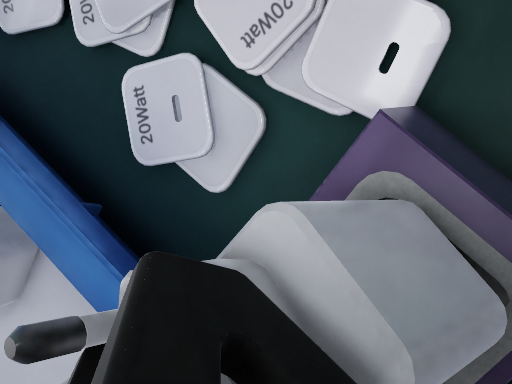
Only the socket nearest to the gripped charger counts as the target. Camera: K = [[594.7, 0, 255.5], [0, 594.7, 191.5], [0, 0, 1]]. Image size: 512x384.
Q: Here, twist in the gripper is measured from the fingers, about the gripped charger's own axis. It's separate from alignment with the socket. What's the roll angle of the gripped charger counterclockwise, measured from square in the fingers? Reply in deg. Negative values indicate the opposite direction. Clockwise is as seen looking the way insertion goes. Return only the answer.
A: -5.9
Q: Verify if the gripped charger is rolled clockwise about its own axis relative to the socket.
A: Yes
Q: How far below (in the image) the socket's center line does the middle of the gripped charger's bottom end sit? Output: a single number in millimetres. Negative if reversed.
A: -2
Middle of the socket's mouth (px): [396, 301]
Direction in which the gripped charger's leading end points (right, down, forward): [0.61, 0.00, 0.80]
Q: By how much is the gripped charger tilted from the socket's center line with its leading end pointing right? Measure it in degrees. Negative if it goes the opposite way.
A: 10.7
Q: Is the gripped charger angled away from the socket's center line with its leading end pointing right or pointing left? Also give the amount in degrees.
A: Right, 10.7°
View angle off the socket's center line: 23.1°
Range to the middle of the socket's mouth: 13.0 cm
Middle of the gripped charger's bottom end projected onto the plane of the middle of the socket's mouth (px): [405, 295]
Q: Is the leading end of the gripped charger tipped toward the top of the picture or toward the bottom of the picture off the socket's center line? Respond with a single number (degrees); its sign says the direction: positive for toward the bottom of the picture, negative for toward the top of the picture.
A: 7.6
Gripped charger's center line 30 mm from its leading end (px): [322, 330]
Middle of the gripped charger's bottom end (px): [399, 303]
